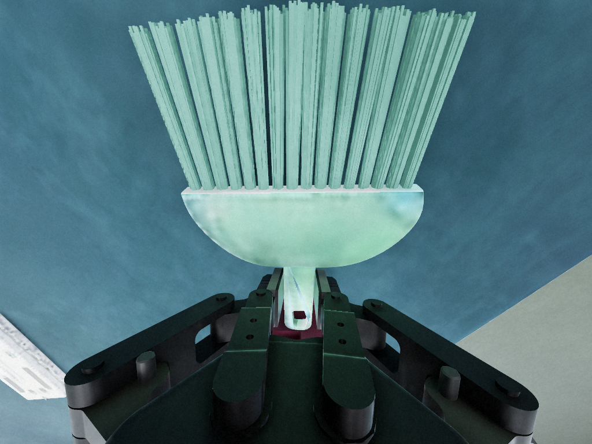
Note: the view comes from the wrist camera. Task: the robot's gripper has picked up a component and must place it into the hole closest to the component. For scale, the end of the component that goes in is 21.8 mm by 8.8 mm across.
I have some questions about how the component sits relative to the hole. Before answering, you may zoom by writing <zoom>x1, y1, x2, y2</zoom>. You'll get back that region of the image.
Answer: <zoom>210, 220, 350, 360</zoom>
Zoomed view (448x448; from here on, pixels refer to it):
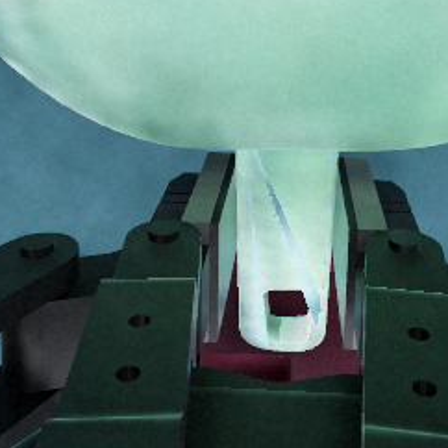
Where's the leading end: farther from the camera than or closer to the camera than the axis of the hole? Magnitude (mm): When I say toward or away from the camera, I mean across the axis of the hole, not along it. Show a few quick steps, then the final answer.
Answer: Leading end at (283, 337), hole at (238, 378)
Gap along the axis ≈ 1.0 mm
Pushed straight in, it lands at (283, 340)
Its miss has a component of 38.7 px farther from the camera
Scale that way ≈ 3.48 px/mm
Offset = 38.7 / 3.48 = 11.1 mm
Answer: Farther, 11.1 mm
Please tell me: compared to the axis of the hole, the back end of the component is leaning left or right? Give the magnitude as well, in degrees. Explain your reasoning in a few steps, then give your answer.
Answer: Leading end at (283, 337)
50 mm back along its center line: (287, 210)
If it were straight, that would be at (289, 188)
The difference has a component of 2.1 px left
At about 4.39 px/mm, that's 2.1 / 4.39 = 0.5 mm
Its back end leans asin(0.5 / 50) = 1° that way, so its leading end points right
Answer: Left, 1°
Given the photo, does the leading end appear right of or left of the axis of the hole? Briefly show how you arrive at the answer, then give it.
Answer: Leading end at (283, 337), hole at (238, 378)
Gap along the axis ≈ 1.0 mm
Pushed straight in, it lands at (283, 340)
Its miss has a component of 44.6 px right
Scale that way ≈ 3.89 px/mm
Offset = 44.6 / 3.89 = 11.5 mm
Answer: Right
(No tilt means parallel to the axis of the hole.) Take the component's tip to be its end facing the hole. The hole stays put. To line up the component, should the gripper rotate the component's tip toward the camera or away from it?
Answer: Rotate the tip 8° toward the camera.
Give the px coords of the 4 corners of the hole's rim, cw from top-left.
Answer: (187, 352), (291, 355), (292, 406), (180, 403)
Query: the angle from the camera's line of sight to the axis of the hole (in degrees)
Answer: 36°
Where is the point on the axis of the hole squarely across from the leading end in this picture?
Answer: (238, 375)
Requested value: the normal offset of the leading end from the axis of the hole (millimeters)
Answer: 15.9 mm
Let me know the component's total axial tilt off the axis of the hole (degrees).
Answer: 8°
